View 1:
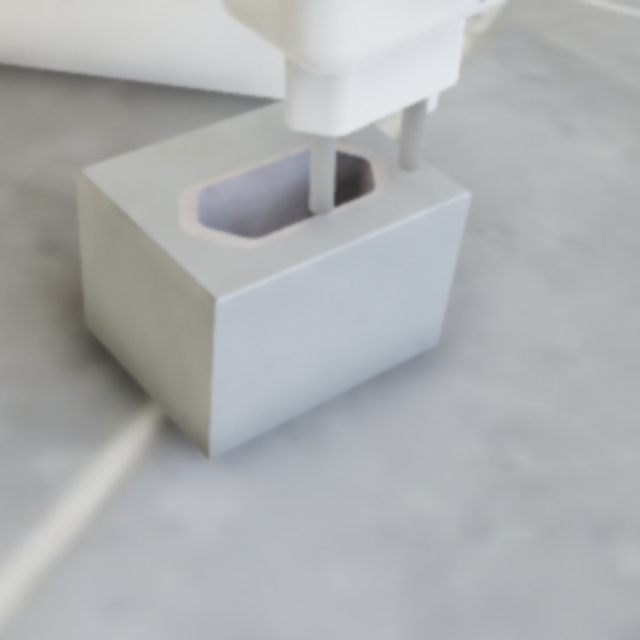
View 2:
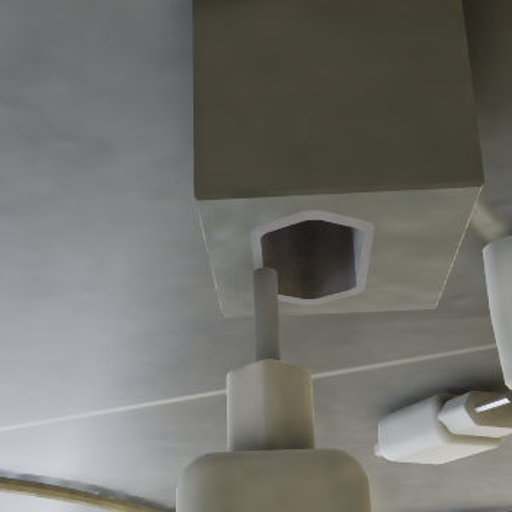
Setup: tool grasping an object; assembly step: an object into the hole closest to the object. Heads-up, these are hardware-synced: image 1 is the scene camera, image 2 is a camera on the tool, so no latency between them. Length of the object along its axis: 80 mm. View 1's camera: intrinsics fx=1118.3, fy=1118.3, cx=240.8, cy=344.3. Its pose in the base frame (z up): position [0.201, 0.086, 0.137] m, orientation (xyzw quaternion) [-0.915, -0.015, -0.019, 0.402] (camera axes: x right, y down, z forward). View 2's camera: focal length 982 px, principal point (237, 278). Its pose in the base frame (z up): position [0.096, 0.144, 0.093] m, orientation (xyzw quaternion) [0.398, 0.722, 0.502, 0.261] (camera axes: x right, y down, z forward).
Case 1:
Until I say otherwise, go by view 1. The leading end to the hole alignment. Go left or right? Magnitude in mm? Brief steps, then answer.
Leading end at (366, 185), hole at (287, 190)
Gap along the axis ≈ 1.8 mm
Pushed straight in, it lands at (365, 194)
Its miss has a component of 77.8 px right
Scale that way ≈ 6.2 px/mm
Offset = 77.8 / 6.2 = 12.5 mm
Final answer: 12.5 mm left
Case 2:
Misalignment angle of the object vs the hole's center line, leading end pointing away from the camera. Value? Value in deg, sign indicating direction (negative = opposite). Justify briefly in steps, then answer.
Leading end at (366, 185)
30 mm back along its center line: (376, 15)
If it were straight, that would be at (392, 10)
The difference has a component of 6.0 px toward the camera
At about 3.17 px/mm, that's 6.0 / 3.17 = 1.9 mm
Its rear end leans asin(1.9 / 30) = 4° that way, so its leading end points away from the camera
Final answer: 4
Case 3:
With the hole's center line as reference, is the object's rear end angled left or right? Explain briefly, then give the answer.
Leading end at (366, 185)
30 mm back along its center line: (376, 15)
If it were straight, that would be at (392, 10)
The difference has a component of 15.4 px left
At about 7.07 px/mm, that's 15.4 / 7.07 = 2.2 mm
Its rear end leans asin(2.2 / 30) = 4° that way, so its leading end points right
Final answer: left
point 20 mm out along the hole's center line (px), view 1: (297, 79)
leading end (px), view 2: (266, 297)
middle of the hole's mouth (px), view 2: (311, 263)
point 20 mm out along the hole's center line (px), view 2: (318, 384)
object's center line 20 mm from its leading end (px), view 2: (270, 409)
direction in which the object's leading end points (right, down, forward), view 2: [-0.02, -0.89, 0.45]
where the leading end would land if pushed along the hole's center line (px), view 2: (265, 287)
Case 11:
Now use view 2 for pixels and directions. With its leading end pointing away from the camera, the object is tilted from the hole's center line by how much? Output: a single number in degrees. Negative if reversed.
6
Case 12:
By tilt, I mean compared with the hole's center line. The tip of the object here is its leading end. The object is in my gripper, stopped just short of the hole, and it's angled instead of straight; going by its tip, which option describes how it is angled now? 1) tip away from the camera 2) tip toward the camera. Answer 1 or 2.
1
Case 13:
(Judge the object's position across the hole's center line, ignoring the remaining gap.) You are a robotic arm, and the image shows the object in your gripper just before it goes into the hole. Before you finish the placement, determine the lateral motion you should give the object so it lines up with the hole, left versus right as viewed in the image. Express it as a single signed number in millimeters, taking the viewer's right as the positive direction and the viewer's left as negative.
+7.7 mm
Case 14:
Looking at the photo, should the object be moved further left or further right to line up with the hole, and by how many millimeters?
Further right, 7.7 mm
